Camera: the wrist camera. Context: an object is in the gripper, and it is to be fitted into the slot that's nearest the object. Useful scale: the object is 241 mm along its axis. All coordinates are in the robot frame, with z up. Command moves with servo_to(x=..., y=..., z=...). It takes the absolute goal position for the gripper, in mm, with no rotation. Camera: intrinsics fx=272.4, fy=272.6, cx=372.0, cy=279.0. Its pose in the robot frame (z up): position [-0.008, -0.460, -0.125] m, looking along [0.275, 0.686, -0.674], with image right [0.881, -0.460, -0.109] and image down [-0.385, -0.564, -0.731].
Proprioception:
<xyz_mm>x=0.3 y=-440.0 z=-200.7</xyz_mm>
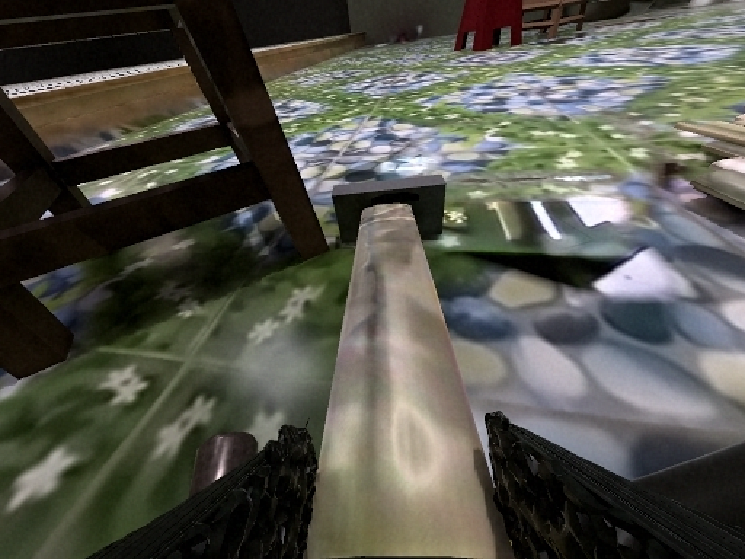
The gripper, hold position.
servo_to(x=0.3, y=-440.0, z=-200.7)
